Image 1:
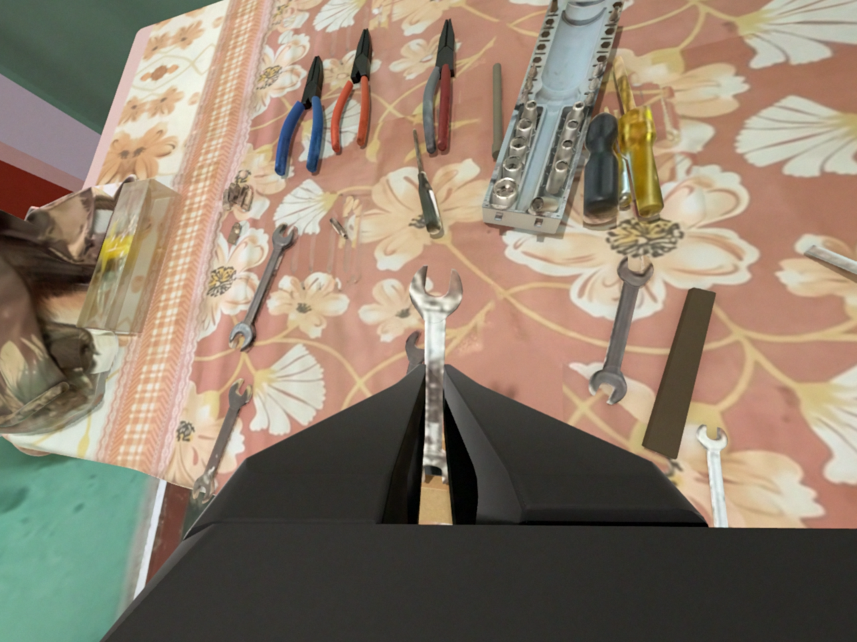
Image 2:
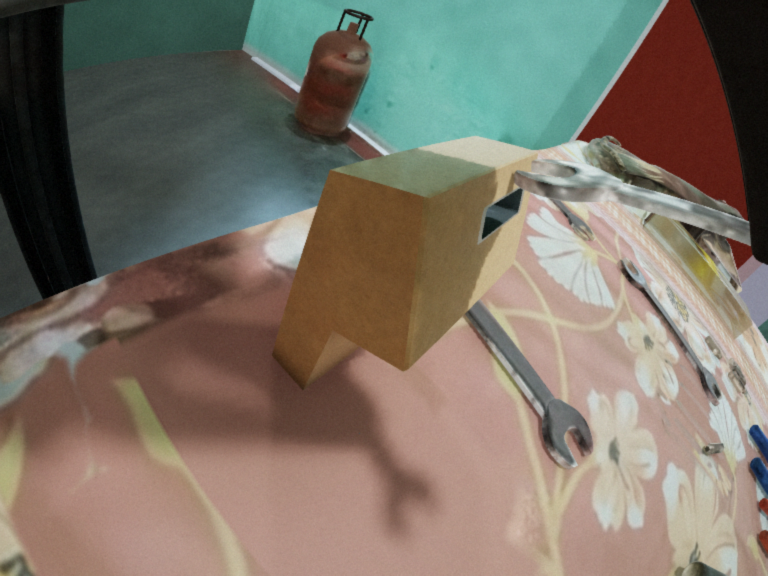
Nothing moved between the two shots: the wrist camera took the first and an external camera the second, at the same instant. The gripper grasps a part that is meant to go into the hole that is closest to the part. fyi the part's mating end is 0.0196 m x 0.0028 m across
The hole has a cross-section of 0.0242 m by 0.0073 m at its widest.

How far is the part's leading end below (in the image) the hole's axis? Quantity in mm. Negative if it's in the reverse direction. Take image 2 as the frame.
-9.9
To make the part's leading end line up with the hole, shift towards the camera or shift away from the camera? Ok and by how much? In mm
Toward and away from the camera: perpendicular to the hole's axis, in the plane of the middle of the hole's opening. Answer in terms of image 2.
away, 6.2 mm
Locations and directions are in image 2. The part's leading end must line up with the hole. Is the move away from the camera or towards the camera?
away
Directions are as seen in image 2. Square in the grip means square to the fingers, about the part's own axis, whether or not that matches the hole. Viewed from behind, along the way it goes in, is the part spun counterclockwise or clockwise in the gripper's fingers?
clockwise
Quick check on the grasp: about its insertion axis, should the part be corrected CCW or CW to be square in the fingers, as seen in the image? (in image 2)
CCW
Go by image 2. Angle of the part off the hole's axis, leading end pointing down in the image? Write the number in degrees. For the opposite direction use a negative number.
5
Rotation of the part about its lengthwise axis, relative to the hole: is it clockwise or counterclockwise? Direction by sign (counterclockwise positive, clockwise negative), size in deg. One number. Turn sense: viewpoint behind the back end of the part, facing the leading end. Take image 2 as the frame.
7
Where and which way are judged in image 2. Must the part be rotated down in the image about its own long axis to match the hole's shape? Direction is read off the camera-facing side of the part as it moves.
no
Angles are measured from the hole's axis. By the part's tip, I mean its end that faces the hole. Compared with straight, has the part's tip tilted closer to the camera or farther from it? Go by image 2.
Farther from the camera.
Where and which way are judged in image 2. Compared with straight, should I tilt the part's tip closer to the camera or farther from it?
Closer to the camera.
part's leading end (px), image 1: (432, 481)
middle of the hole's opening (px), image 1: (432, 469)
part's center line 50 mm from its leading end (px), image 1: (435, 392)
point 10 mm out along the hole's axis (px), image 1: (430, 452)
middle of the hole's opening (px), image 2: (504, 210)
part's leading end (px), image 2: (524, 170)
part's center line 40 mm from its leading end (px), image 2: (711, 219)
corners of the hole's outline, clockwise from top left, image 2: (487, 208), (523, 186), (518, 212), (481, 240)
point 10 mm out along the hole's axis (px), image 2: (544, 224)
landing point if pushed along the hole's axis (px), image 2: (508, 165)
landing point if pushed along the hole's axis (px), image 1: (433, 487)
